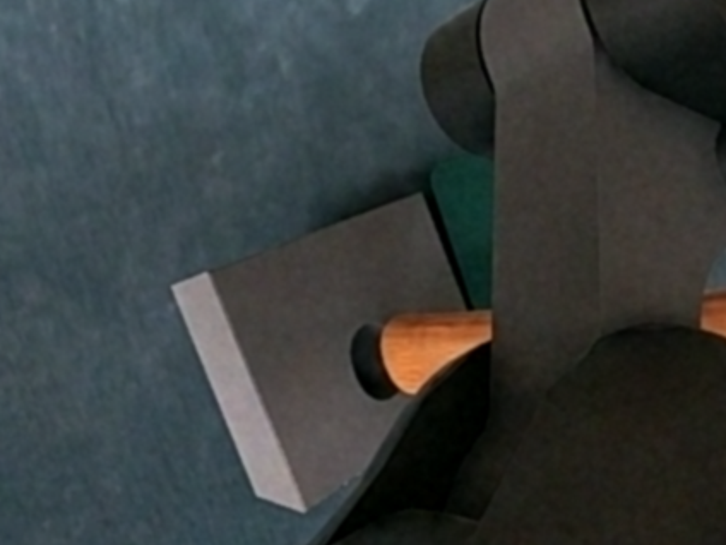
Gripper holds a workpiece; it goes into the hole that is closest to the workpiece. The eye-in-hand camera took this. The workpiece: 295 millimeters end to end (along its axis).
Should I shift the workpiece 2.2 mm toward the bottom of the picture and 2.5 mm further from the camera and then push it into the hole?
Not yet. That move goes the wrong way. Move the workpiece 2.2 mm toward the bottom of the picture and 2.5 mm nearer to the camera. Then push it straight in.
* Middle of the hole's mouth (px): (378, 361)
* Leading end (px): (405, 353)
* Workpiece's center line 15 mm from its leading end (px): (429, 352)
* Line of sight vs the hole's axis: 29°
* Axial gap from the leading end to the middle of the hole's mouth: 15.5 mm
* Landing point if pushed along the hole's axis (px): (384, 355)
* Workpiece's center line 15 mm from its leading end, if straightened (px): (428, 352)
